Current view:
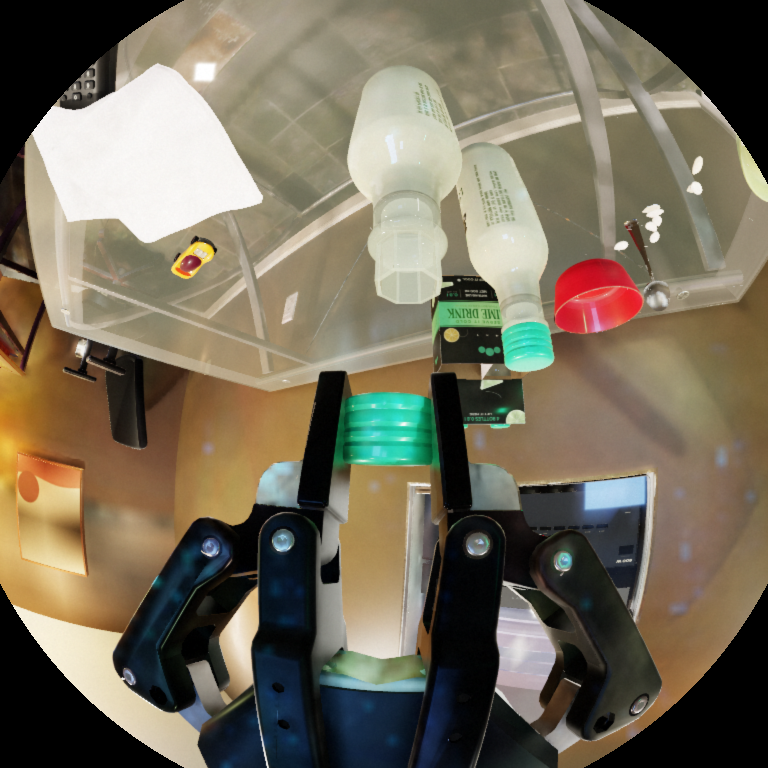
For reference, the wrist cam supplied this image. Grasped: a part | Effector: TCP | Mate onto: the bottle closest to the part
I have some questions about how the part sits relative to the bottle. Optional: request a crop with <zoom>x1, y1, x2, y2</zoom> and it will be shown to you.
<zoom>230, 180, 530, 480</zoom>
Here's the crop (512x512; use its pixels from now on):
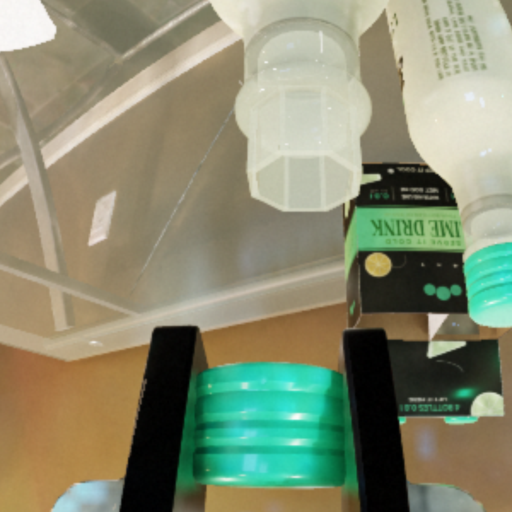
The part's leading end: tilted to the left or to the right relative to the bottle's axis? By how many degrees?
0 degrees
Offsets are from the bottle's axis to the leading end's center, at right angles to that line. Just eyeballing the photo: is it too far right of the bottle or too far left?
It's too far left.
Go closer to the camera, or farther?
Closer.
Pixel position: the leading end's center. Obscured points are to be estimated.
[271, 378]
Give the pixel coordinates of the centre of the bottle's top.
[304, 183]
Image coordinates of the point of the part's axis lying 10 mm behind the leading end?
[270, 439]
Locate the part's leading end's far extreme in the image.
[273, 392]
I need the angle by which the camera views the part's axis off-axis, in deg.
78 degrees
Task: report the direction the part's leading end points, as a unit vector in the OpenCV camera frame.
[0.02, -0.96, 0.26]
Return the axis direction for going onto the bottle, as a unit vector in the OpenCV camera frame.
[0.02, -0.96, 0.27]
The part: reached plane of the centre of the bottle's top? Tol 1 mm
no
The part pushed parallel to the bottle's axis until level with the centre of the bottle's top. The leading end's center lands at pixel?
[275, 210]
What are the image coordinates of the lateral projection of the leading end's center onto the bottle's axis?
[305, 366]
